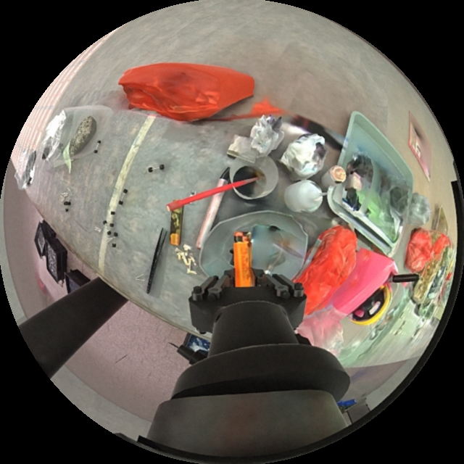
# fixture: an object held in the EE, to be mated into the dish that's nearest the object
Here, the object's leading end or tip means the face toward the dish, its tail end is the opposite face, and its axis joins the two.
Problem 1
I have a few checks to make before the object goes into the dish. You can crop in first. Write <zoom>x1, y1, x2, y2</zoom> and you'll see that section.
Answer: <zoom>100, 130, 330, 360</zoom>
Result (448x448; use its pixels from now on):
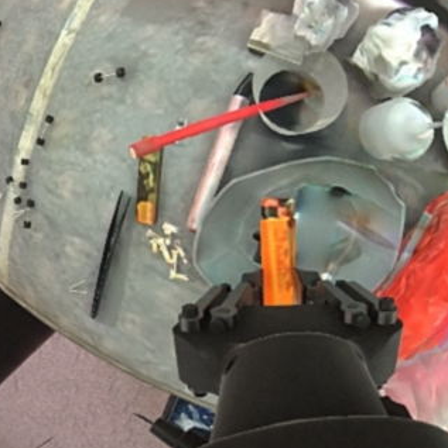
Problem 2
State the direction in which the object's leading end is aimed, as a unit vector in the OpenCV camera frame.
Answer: [0.03, -0.15, 0.99]
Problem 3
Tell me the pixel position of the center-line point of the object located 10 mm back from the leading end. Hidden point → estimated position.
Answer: (278,257)
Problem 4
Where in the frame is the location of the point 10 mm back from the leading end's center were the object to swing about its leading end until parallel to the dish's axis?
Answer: (278,257)
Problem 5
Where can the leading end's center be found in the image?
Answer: (277,252)
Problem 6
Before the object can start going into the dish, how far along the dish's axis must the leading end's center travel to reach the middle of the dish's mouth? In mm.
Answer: Unclear at this size: probably 5 to 30 mm. A closer look would help.
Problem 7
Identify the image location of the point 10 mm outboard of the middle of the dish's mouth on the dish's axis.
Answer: (304,246)
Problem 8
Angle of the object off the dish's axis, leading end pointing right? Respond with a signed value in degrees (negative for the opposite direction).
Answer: 0
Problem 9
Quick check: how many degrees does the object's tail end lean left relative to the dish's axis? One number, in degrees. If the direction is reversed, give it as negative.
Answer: 0
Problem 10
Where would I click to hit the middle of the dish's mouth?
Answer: (302,242)
